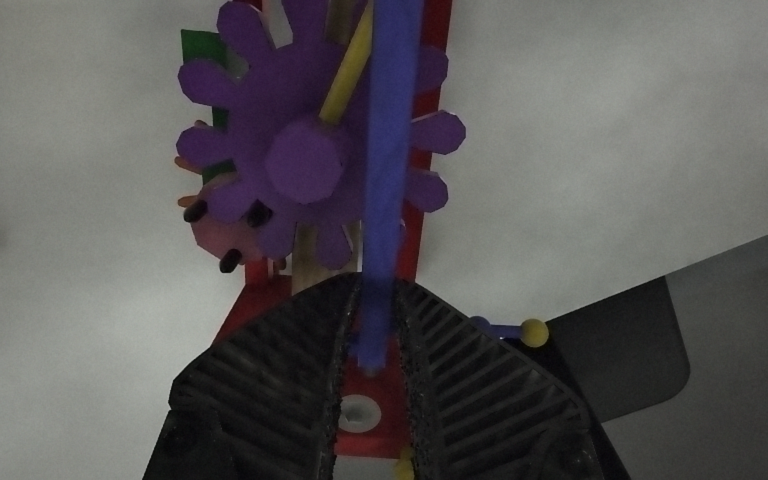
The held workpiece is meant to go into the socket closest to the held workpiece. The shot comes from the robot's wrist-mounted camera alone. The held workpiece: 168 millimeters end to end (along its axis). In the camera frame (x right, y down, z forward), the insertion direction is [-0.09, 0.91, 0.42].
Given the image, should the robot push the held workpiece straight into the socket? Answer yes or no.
No. Swing the held workpiece's rear end 14 degrees away from the viewer, pivoting on its leading end. Move the held workpiece 3 mm to the left and 8 mm toward the viewer. Then slide it straight in.

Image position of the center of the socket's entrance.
(356,413)

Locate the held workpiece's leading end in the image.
(370,372)

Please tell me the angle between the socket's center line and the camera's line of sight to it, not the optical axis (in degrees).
44 degrees

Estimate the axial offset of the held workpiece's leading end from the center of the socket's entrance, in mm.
9 mm

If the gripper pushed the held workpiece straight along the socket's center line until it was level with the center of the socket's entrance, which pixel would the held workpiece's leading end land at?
(368,395)
